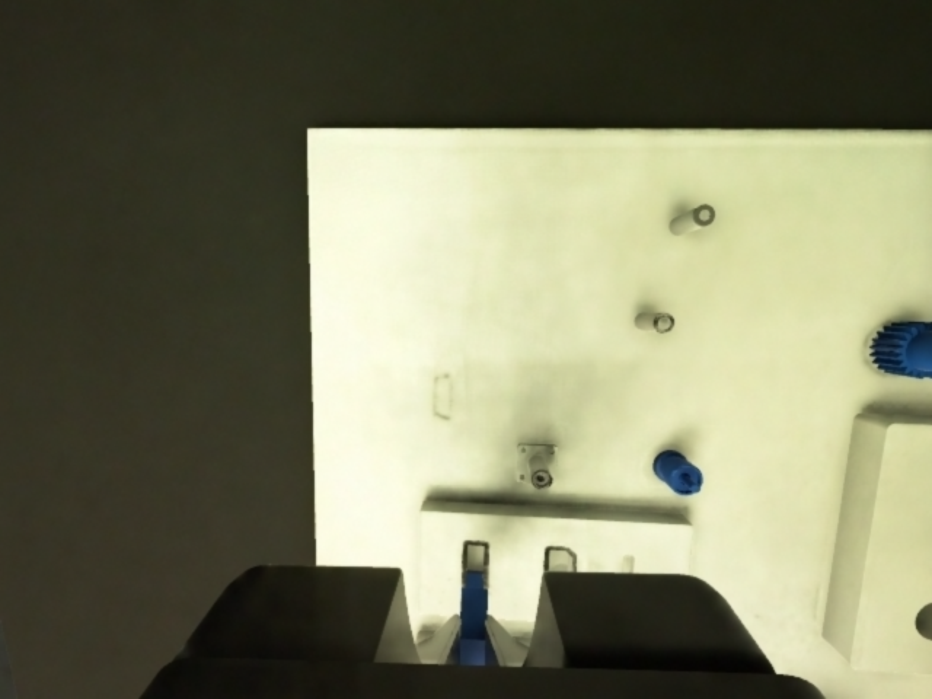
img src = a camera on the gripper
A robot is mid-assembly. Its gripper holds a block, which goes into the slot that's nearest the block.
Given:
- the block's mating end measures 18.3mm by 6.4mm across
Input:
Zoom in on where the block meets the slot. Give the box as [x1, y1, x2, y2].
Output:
[370, 450, 590, 670]
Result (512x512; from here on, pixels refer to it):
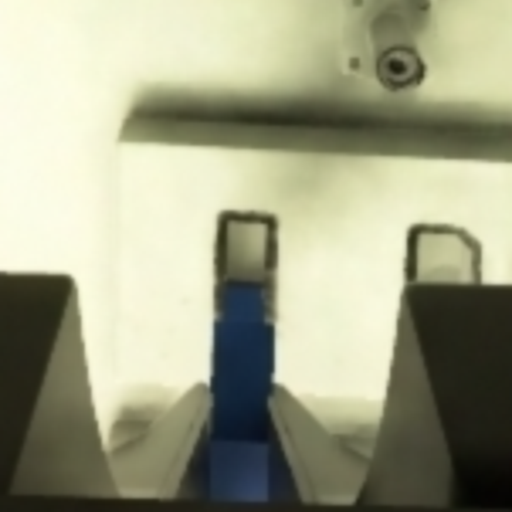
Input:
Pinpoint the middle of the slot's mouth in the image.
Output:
[245, 270]
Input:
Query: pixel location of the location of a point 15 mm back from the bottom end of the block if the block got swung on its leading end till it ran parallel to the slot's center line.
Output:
[238, 409]
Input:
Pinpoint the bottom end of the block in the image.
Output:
[242, 334]
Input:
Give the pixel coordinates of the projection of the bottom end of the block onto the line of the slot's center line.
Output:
[242, 347]
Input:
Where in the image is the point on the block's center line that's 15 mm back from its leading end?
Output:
[240, 406]
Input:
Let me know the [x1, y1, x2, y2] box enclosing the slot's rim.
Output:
[223, 221, 267, 318]
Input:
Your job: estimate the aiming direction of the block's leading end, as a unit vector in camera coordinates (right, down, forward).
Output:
[0.04, -0.09, 1.00]
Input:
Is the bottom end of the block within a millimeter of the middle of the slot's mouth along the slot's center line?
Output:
No
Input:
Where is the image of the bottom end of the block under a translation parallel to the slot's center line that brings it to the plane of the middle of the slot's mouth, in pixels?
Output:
[245, 258]
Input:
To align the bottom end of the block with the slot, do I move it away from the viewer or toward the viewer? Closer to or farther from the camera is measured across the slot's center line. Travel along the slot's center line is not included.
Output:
Away
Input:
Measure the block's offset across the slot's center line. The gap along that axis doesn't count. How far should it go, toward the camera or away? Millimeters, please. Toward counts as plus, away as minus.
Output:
-2.4 mm
